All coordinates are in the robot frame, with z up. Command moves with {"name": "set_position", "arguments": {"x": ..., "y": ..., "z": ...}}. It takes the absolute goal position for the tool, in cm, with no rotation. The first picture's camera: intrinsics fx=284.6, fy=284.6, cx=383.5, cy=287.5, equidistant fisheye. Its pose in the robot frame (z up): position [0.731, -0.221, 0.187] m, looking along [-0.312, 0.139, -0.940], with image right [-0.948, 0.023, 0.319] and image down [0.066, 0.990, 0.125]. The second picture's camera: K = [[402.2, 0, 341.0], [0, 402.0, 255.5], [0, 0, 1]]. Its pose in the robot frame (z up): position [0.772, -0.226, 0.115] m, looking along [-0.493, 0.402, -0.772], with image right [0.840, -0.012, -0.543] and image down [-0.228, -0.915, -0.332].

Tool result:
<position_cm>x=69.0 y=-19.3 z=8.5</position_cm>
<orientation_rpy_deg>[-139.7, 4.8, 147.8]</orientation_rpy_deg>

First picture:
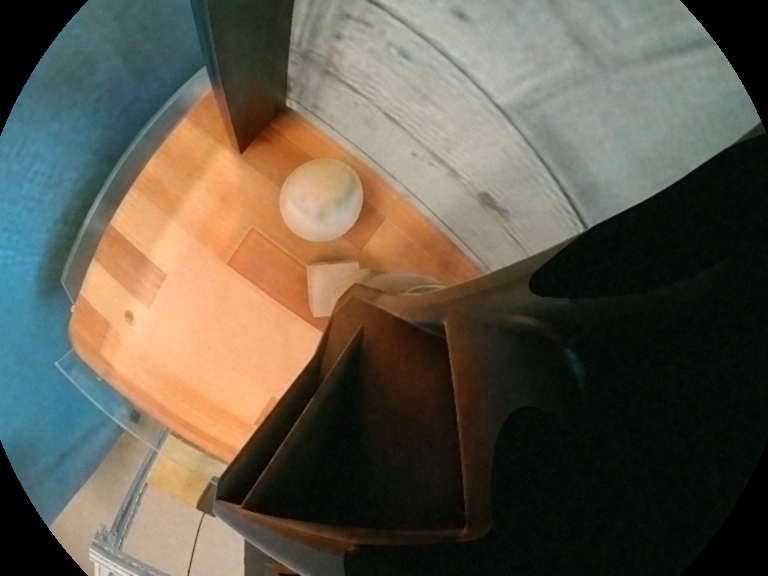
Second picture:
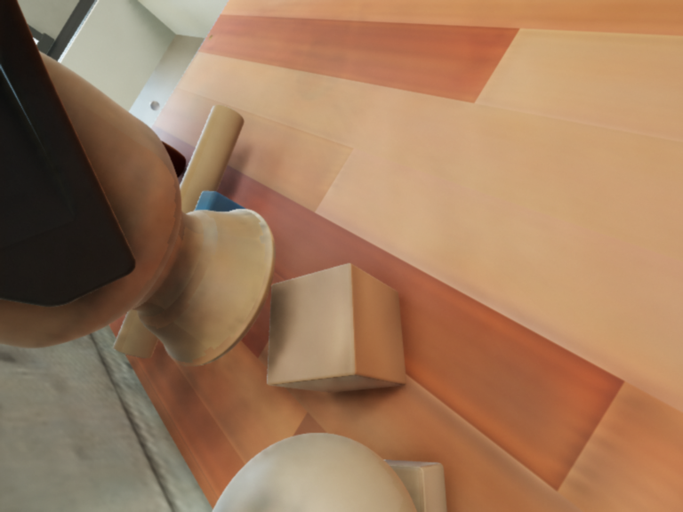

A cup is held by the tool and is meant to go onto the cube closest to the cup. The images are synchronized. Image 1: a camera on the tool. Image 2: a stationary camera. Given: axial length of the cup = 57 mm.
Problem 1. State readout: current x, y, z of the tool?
x=69.0 y=-19.3 z=8.5

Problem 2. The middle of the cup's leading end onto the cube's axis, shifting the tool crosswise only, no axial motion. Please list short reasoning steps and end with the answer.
Now at x=69.0 y=-19.3 z=8.5
Move by x=1.3 y=-0.8 z=0.0
x: 69.0 + 1.3 = 70.3
y: -19.3 - 0.8 = -20.1
z: 8.5 + 0.0 = 8.5
=> {"name": "set_position", "arguments": {"x": 70.3, "y": -20.1, "z": 8.5}}
